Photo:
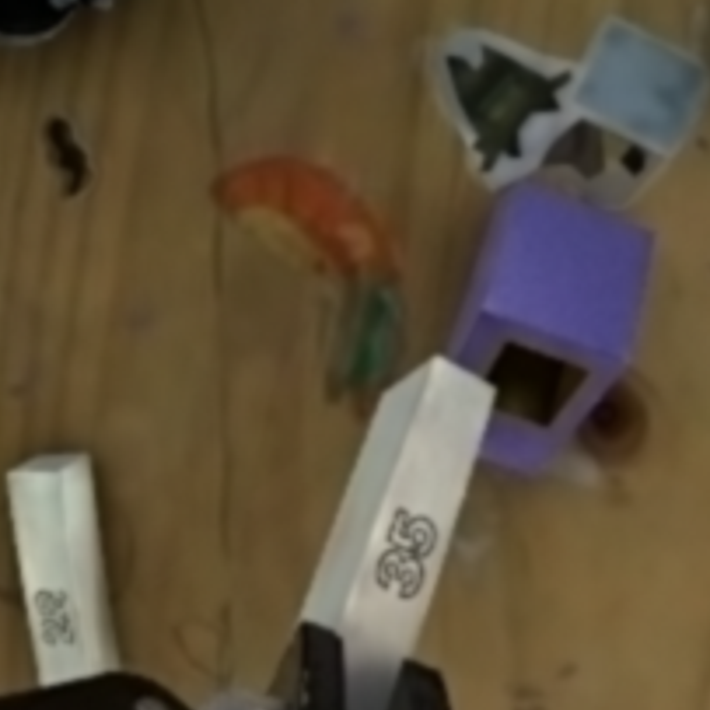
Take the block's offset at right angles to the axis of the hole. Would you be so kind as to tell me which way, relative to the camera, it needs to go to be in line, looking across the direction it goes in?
Away from the camera
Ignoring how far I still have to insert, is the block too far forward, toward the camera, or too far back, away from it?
It's too far forward.
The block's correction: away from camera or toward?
Away from the camera.
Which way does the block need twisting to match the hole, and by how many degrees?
Counterclockwise, 16.0°
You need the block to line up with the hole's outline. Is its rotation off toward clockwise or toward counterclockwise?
It's off toward clockwise.
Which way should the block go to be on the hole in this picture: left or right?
right
